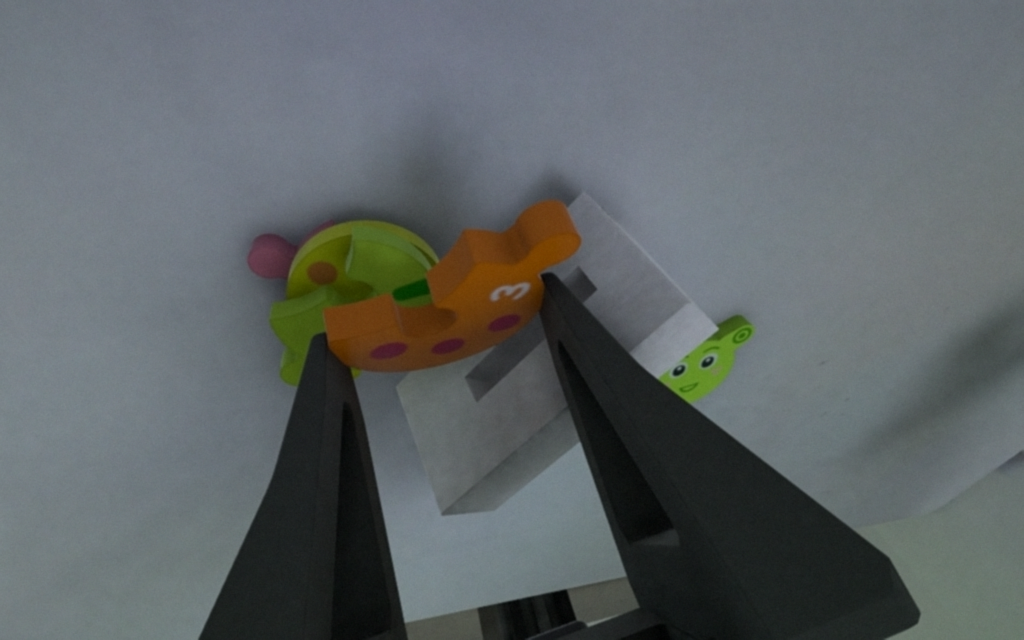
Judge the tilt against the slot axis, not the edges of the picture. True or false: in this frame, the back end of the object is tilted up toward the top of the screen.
False

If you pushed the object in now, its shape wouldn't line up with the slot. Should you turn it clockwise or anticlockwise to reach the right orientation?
Turn it anticlockwise.

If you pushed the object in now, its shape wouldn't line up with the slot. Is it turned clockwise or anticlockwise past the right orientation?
It's turned clockwise past it.

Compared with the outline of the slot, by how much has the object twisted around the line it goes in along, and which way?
Clockwise, 14°.

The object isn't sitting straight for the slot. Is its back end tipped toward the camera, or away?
Toward
